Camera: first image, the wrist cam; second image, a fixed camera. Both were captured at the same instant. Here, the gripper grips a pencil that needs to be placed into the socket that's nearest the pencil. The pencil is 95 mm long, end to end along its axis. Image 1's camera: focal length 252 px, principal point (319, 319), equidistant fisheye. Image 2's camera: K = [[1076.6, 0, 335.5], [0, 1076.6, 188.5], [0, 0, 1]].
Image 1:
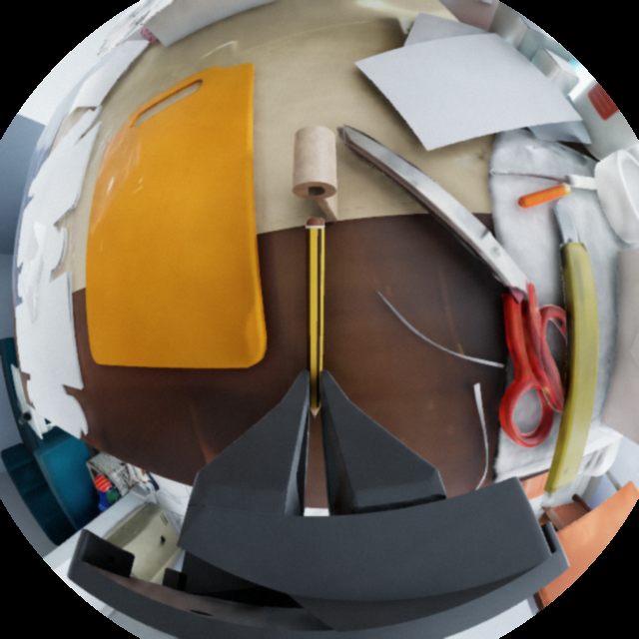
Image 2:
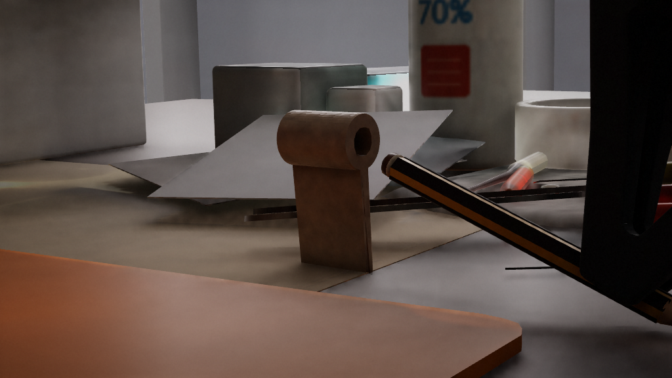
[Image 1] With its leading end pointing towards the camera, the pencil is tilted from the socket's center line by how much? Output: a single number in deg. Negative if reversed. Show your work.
If it were straight, the pencil would be seen about 71° from end-on
It's seen about 90° from end-on
Its back end leans 90 - 71 = 19° away from the camera, so its leading end points towards the camera
Answer: 19

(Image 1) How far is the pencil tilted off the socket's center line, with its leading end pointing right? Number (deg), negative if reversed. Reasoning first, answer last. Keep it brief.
Leading end at (315, 217)
50 mm back along its center line: (314, 341)
If it were straight, that would be at (315, 356)
The difference has a component of 1.1 px left
At about 2.59 px/mm, that's 1.1 / 2.59 = 0.4 mm
Its back end leans asin(0.4 / 50) = 0° that way
Answer: 0

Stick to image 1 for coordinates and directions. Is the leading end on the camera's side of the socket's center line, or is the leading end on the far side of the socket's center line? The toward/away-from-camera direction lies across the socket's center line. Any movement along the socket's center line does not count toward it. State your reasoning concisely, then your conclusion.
Image 1: leading end at (315, 217), socket at (314, 191)
Image 2: leading end at (386, 162), socket at (363, 141)
Let g be the gap along the axis, d the offset away from image 1's camera, and s the offset to the right in image 1
s ≈ 0.3 mm
In image 1 it looks 9.7 mm out along the axis: 0.9 g + 0.43 d = 9.7
In image 2 it looks 5.0 mm across the axis (down is positive): 1.0 d + 0.06 s = 5.0
Solving: g = 8.4 mm, d = 5.0 mm
Answer: Far side
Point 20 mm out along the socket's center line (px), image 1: (314, 245)
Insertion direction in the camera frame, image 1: [0.00, -1.00, -0.06]
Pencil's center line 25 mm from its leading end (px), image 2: (458, 200)
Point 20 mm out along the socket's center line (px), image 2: (424, 145)
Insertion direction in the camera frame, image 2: [-0.78, -0.08, 0.63]
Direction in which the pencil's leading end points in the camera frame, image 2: [-0.70, -0.40, 0.60]
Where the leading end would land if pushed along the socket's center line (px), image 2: (361, 160)
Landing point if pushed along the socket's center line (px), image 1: (315, 196)

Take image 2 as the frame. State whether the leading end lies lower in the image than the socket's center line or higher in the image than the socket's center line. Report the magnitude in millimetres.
5.0 mm lower
